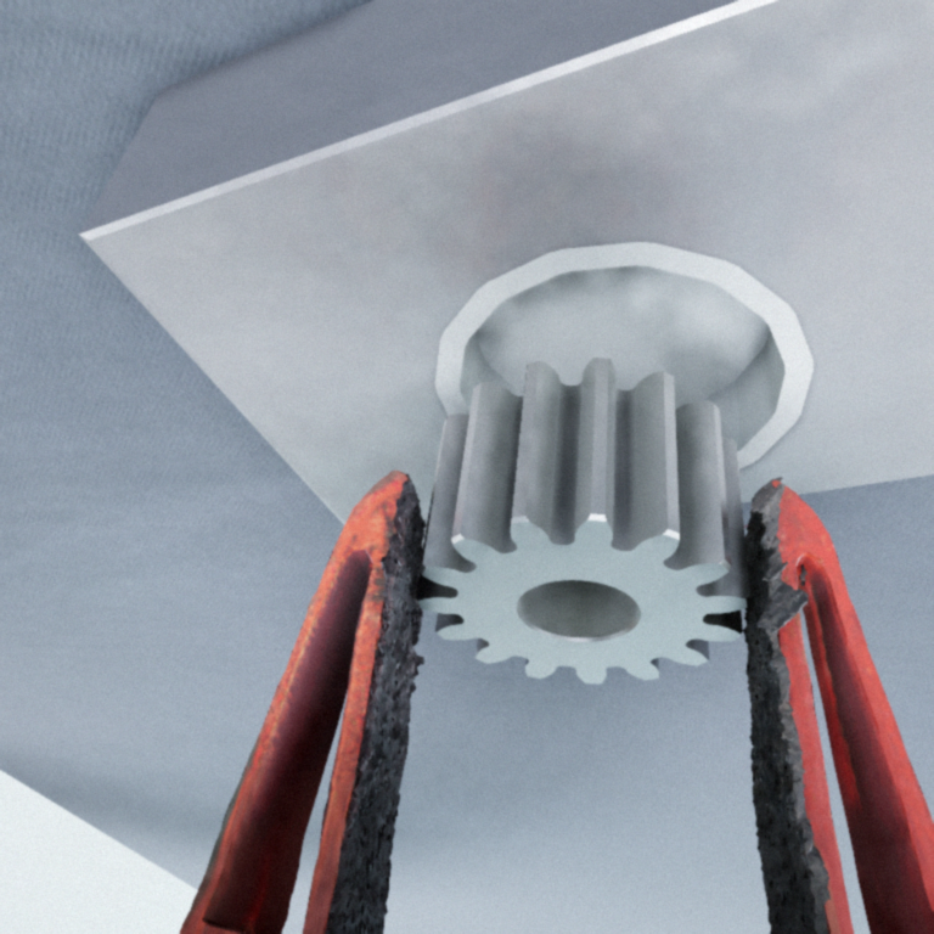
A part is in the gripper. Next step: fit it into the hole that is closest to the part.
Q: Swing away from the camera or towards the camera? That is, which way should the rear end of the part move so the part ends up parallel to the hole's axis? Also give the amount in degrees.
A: away, 1 degree

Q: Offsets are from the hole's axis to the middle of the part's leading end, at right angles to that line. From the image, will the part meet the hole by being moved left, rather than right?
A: No

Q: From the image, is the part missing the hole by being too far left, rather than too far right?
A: Yes

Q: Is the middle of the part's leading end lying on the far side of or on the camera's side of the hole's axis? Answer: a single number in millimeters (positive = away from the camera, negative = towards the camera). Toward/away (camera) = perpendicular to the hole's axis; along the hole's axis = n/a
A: +1.4

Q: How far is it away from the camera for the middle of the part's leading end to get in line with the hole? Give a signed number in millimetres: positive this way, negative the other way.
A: -1.4

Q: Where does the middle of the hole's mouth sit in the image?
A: [617, 390]

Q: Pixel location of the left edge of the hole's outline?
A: [459, 388]

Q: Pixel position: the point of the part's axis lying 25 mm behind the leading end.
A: [578, 610]

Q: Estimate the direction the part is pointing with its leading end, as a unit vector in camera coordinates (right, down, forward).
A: [0.11, -0.78, 0.61]

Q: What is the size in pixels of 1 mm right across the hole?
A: 6.7

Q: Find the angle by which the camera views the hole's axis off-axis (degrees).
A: 48 degrees

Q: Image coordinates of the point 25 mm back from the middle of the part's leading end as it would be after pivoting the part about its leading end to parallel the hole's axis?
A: [578, 612]
